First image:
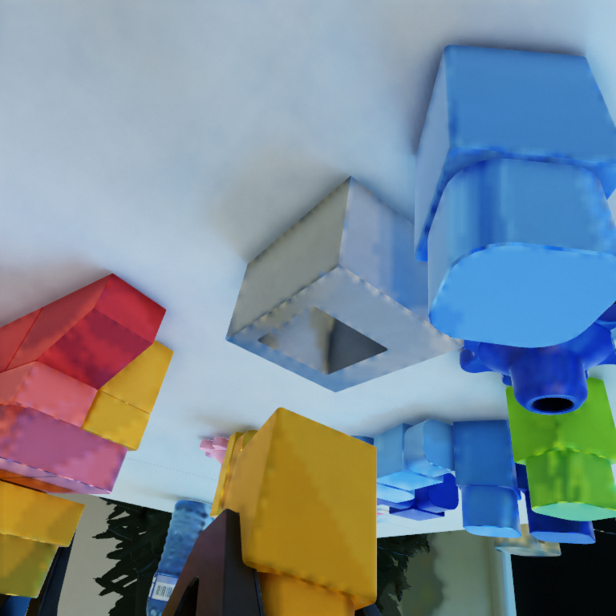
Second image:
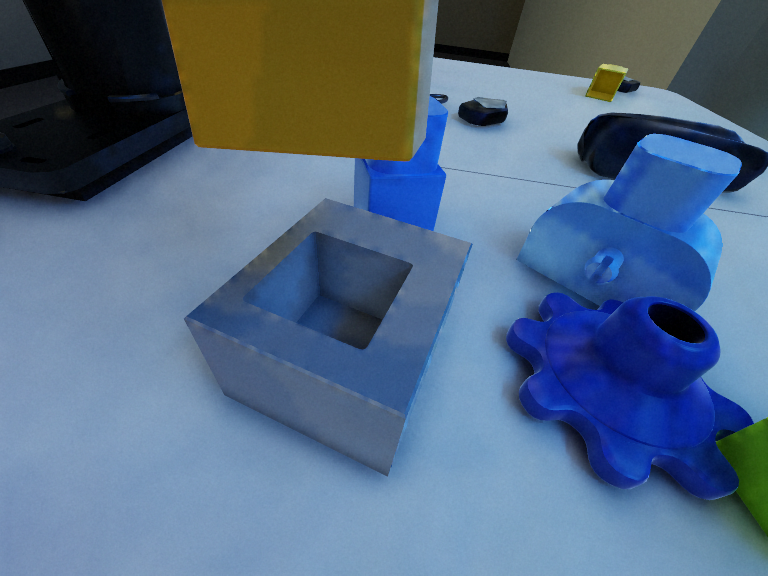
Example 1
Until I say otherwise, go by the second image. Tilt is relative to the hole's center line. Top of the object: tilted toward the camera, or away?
Away
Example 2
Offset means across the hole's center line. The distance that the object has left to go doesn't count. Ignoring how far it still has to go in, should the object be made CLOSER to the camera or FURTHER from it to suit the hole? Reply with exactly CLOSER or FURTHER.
FURTHER
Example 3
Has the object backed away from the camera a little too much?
No
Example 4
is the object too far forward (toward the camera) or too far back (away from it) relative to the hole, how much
too far forward, 1.9 mm
